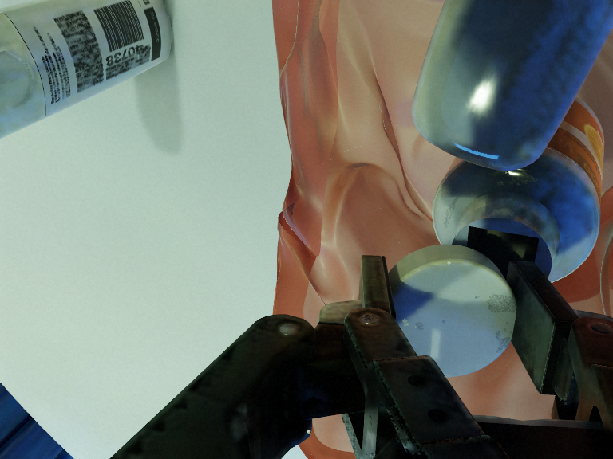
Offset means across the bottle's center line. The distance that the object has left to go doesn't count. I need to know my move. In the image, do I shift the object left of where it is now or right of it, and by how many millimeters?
Right of it, 12 mm
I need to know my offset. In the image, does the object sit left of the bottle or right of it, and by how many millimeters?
Left of it, 12 mm
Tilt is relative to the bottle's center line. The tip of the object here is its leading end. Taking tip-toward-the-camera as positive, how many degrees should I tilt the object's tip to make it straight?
16 degrees
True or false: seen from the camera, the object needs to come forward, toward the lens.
True
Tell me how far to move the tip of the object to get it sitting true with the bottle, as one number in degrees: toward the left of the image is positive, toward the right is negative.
-20°
